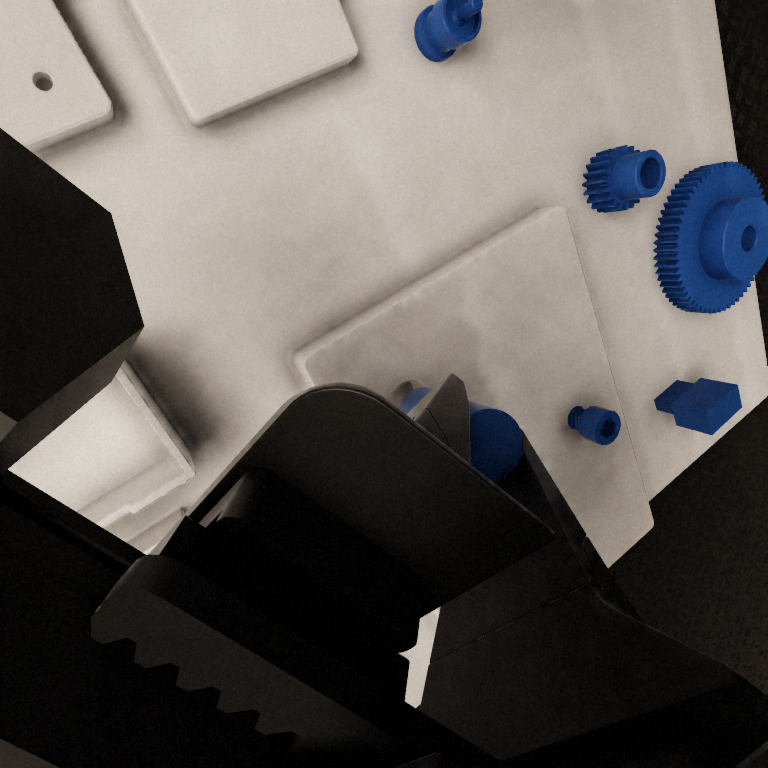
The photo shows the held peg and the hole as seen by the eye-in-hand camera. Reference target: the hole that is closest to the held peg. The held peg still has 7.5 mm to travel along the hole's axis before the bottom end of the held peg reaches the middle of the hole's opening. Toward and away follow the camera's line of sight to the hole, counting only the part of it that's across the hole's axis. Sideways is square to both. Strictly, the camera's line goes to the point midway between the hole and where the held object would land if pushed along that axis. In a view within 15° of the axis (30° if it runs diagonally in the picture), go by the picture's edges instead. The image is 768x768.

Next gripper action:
Tilt the held peg's rear end 15° away from the viewer, pivoting on its leading end. Then slide it straight in.
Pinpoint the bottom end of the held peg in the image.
[423, 413]
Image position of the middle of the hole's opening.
[411, 406]
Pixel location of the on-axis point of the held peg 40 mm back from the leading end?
[473, 438]
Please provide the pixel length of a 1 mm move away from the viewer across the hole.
2.7
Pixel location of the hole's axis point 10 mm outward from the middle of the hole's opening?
[427, 414]
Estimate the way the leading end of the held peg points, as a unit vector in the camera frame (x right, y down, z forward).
[-0.21, -0.09, 0.97]
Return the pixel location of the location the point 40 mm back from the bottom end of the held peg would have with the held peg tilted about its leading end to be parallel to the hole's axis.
[508, 453]
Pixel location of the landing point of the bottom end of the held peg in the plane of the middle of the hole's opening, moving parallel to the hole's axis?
[411, 407]
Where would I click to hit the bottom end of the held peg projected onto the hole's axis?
[423, 412]
